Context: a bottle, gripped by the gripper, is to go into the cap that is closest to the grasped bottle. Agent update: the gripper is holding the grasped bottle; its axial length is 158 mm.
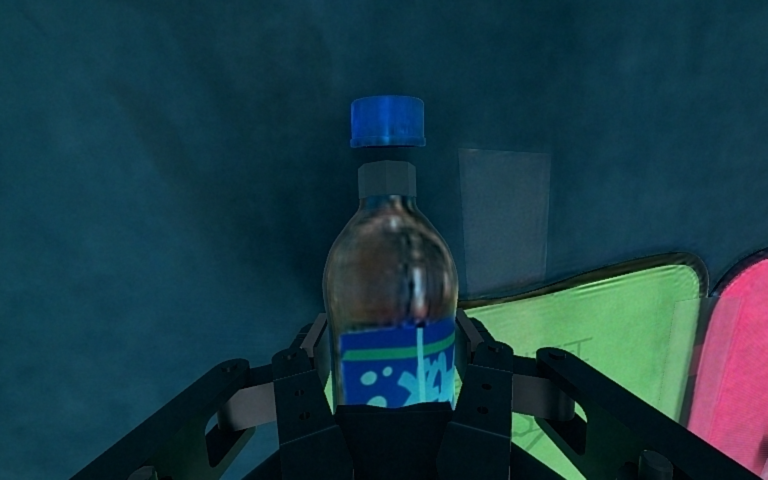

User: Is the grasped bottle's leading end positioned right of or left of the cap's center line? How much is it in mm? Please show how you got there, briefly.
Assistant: Leading end at (386, 167), cap at (387, 146)
Gap along the axis ≈ 8.9 mm
Pushed straight in, it lands at (386, 147)
Its miss has a component of 1.7 px left
Scale that way ≈ 2.31 px/mm
Offset = 1.7 / 2.31 = 0.7 mm
Answer: 0.7 mm left
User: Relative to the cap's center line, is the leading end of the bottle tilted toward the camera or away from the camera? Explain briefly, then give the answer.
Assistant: If it were straight, the bottle would be seen about 92° from end-on
It's seen about 76° from end-on
Its back end leans 92 - 76 = 16° toward the camera, so its leading end points away from the camera
Answer: Away
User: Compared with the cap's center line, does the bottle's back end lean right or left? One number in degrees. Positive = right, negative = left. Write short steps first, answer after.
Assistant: Leading end at (386, 167)
50 mm back along its center line: (390, 278)
If it were straight, that would be at (388, 271)
The difference has a component of 1.7 px right
At about 2.11 px/mm, that's 1.7 / 2.11 = 0.8 mm
Its back end leans asin(0.8 / 50) = 1° that way, so its leading end points left
Answer: 1
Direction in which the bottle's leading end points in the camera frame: [-0.03, -1.00, 0.00]
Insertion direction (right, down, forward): [-0.02, -0.96, -0.26]
